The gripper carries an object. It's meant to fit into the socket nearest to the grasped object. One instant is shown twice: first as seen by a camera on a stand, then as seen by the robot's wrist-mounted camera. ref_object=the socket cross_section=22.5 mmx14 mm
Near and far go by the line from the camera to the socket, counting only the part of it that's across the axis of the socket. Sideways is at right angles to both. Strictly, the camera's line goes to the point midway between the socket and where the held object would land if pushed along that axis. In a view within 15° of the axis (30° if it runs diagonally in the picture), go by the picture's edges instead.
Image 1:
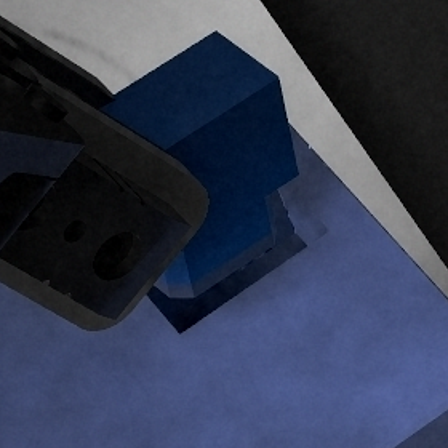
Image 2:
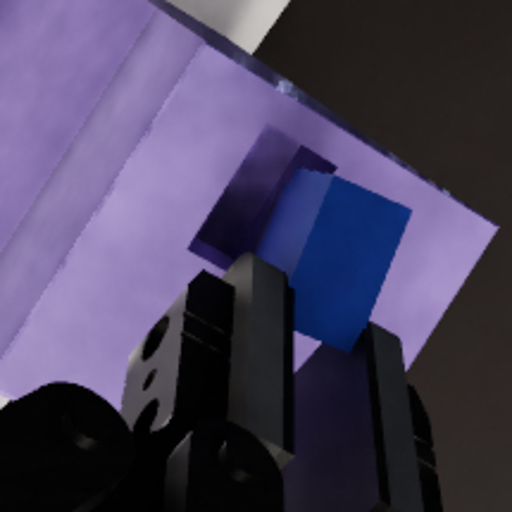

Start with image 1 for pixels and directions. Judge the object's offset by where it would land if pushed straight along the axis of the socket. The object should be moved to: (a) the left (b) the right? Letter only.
b
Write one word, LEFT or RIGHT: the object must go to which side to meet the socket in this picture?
RIGHT
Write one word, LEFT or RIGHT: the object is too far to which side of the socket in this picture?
LEFT
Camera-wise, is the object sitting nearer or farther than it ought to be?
nearer
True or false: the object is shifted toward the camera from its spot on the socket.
True
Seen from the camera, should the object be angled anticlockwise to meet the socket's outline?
No
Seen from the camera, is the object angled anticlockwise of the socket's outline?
Yes
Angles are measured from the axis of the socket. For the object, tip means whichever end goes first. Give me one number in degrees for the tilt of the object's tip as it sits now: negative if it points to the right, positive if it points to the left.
+7°
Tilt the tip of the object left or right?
Right
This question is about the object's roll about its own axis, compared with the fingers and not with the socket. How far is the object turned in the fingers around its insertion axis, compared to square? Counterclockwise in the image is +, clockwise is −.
7°
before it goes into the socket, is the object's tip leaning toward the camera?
yes
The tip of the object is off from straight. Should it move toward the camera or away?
away
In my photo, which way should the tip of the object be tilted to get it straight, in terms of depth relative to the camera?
Away from the camera
